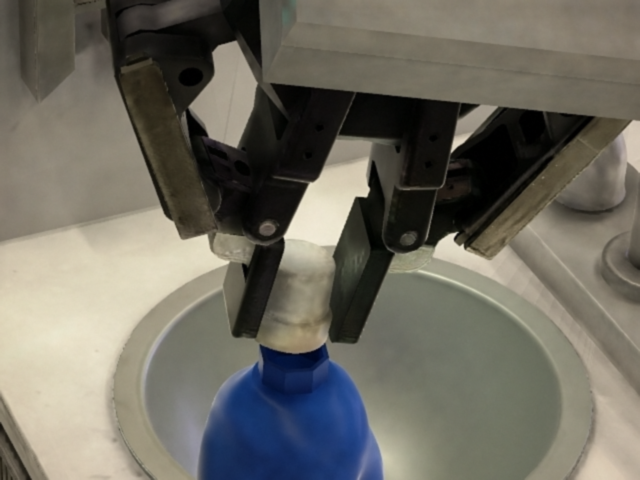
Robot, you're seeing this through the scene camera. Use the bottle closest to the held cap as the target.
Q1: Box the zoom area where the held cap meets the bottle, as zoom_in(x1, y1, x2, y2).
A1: zoom_in(140, 180, 350, 390)
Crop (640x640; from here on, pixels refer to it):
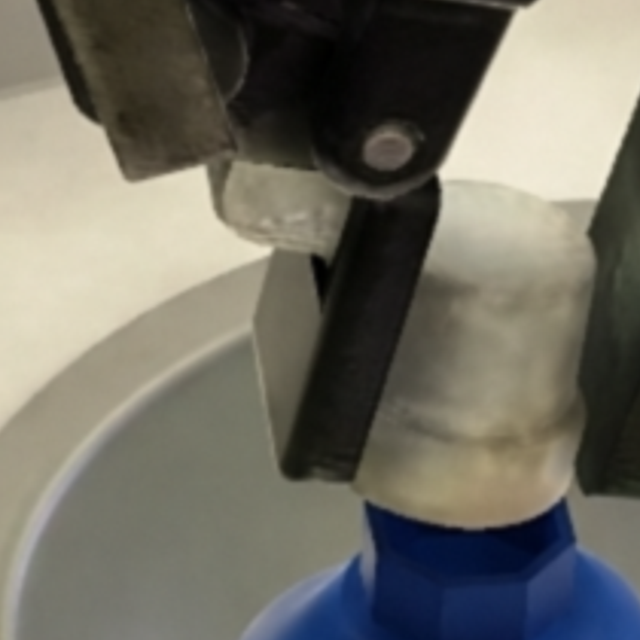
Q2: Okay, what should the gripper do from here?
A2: Tilt the held cap's tail end 11 degrees left and 3 degrees towards the camera, pivoting on its leading end. Move the held cap 3.2 mm right. Then slide it straight on.
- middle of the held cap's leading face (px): (437, 448)
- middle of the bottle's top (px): (469, 519)
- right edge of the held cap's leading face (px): (570, 475)
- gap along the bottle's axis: 8.1 mm
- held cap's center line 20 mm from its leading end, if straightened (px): (444, 271)
